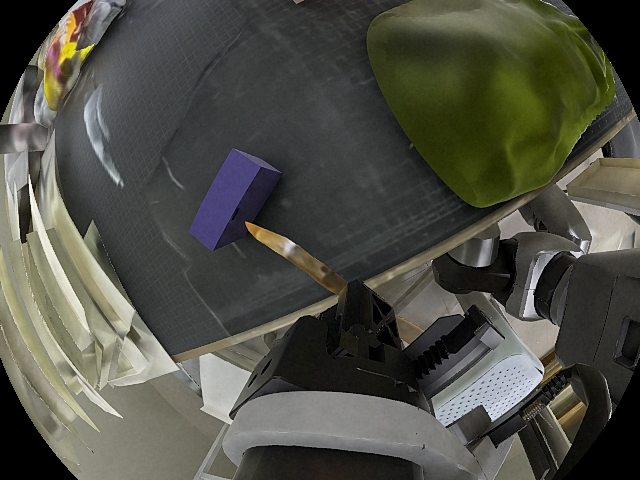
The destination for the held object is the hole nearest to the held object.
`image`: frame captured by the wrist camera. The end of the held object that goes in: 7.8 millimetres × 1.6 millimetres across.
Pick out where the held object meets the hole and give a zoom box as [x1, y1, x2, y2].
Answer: [200, 160, 300, 260]
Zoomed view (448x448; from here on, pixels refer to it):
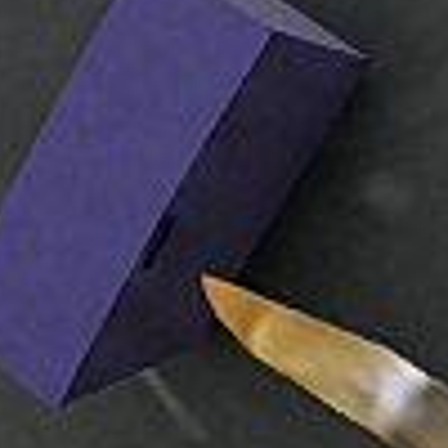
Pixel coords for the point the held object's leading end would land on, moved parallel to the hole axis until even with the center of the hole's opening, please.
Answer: [160, 248]
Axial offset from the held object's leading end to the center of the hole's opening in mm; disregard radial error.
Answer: 7.5 mm
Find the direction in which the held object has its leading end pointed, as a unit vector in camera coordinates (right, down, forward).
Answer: [-0.81, -0.58, -0.04]
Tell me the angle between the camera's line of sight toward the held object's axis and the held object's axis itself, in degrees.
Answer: 74.8
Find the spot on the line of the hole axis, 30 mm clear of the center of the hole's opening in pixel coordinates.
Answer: [325, 368]
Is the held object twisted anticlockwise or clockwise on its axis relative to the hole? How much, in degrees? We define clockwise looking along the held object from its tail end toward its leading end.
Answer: Can't tell exactly from this view: probably between 32.0° clockwise and 6.0° anticlockwise. A closer look or another angle would help.
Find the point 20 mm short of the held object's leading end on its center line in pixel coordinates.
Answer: [312, 360]
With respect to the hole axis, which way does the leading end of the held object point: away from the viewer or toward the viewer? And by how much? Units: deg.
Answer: 1.2° toward
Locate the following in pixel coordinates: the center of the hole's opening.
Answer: [158, 243]
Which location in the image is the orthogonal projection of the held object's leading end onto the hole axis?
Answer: [198, 274]
